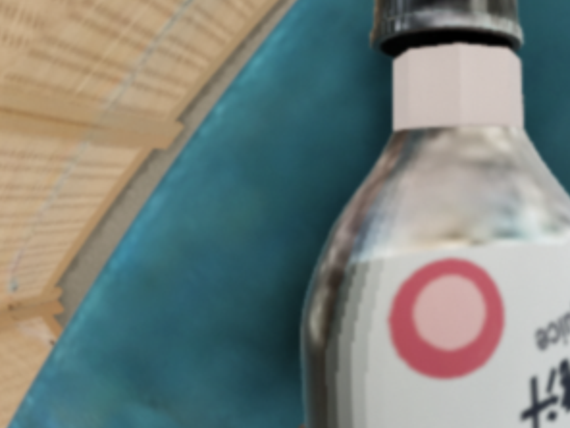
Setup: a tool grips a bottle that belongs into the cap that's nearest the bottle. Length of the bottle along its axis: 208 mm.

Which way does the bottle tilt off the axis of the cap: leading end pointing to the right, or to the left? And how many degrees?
0.1° left
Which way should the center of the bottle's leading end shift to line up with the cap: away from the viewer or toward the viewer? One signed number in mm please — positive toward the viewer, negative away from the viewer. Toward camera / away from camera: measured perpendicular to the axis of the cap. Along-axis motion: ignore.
0.8
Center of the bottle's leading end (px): (457, 59)
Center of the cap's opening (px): (446, 48)
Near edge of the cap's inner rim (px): (445, 28)
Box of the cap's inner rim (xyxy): [379, 29, 513, 63]
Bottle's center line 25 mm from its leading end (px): (459, 174)
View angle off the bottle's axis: 76.9°
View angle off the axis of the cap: 75.4°
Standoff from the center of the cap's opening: 2.5 mm
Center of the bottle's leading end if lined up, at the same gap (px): (446, 59)
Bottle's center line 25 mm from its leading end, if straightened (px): (459, 174)
